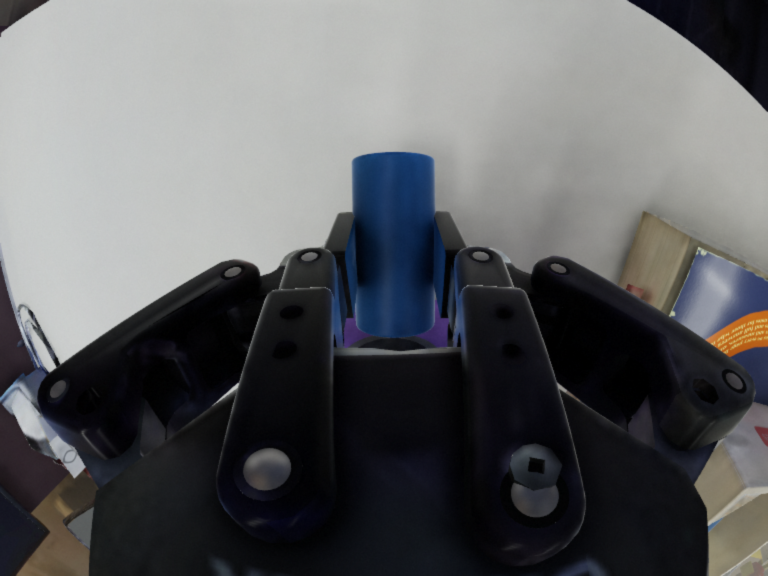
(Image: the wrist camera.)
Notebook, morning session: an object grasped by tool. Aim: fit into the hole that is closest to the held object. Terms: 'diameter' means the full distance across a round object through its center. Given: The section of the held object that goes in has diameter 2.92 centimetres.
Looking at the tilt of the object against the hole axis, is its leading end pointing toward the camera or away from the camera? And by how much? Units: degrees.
Toward, 11°
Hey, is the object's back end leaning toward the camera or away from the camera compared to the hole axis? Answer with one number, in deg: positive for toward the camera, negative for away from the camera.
-11
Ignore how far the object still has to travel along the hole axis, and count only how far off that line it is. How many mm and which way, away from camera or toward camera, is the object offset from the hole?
7.1 mm away from the camera.
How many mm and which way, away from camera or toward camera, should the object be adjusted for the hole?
7.1 mm toward the camera.
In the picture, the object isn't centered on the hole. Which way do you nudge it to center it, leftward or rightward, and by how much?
Leftward, 1.6 mm
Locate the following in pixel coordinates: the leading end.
(395, 324)
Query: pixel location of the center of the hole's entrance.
(391, 360)
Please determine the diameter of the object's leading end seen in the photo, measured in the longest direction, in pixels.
78 px
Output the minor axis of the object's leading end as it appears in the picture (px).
25 px
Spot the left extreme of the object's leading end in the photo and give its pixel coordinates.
(356, 325)
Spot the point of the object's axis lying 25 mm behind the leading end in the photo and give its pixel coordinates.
(394, 257)
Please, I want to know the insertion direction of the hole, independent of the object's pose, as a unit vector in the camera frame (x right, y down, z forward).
[0.03, 0.92, 0.40]
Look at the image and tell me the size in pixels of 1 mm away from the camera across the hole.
1.6
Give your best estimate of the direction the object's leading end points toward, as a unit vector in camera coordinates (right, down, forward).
[0.02, 0.98, 0.21]
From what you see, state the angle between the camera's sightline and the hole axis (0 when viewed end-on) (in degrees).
54°
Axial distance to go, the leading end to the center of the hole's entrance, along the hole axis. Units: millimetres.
11.2 mm
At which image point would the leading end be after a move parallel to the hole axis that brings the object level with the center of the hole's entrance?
(395, 349)
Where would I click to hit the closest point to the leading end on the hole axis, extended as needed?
(390, 334)
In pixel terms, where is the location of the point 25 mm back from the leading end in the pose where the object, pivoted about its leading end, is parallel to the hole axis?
(394, 260)
